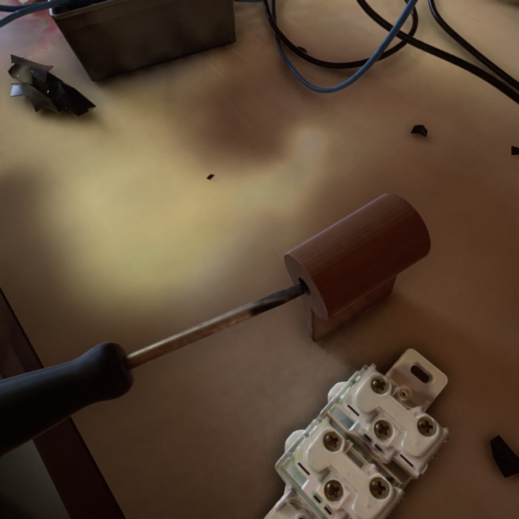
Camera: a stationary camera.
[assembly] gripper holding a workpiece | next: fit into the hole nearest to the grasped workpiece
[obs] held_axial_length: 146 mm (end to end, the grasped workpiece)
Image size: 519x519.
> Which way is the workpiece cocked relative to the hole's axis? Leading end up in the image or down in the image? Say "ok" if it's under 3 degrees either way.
down
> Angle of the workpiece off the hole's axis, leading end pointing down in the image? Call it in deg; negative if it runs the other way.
8.7
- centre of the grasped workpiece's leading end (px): (302, 288)
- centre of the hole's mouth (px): (305, 287)
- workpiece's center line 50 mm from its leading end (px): (165, 346)
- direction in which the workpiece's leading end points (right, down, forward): [0.92, -0.37, 0.14]
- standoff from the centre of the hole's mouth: 1.0 mm
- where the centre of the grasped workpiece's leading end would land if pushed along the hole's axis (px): (305, 286)
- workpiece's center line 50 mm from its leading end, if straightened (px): (174, 368)
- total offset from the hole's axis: 0.4 mm
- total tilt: 8.7 degrees
